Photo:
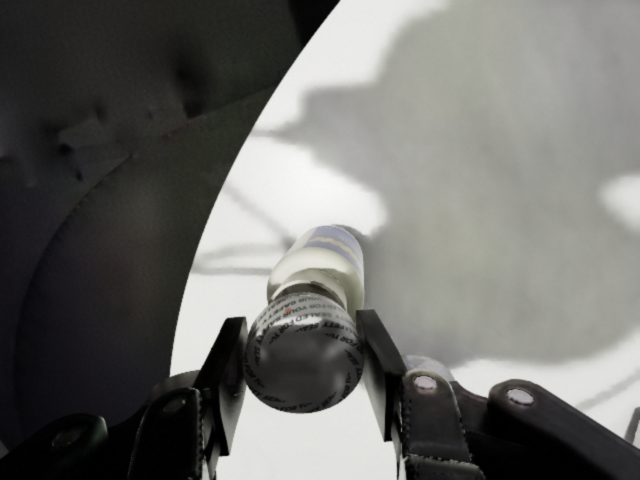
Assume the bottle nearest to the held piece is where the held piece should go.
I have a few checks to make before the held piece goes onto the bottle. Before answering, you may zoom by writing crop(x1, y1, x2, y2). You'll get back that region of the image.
crop(230, 230, 400, 400)
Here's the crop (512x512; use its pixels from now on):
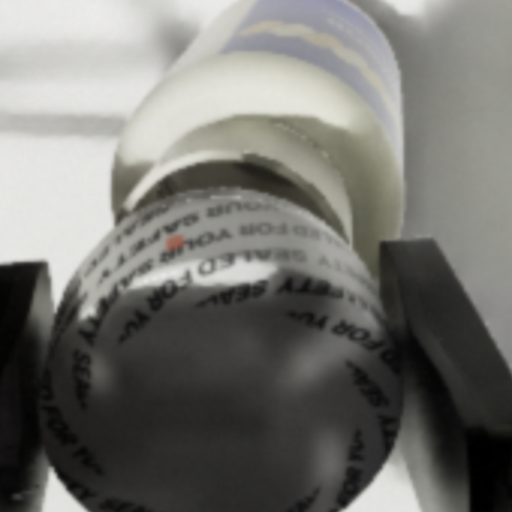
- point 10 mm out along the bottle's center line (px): (215, 307)
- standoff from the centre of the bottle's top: 7.3 mm
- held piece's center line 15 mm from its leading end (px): (222, 403)
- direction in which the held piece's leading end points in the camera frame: [-0.07, -0.34, 0.94]
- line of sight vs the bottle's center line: 30°
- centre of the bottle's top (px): (229, 267)
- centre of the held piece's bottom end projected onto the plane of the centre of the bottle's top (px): (230, 287)
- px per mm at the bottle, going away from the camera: 6.8

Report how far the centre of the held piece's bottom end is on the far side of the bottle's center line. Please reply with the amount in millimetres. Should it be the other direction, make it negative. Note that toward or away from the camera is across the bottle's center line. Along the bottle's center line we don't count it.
2.8

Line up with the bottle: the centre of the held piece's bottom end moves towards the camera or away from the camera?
towards
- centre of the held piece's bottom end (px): (220, 316)
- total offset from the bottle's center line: 2.9 mm
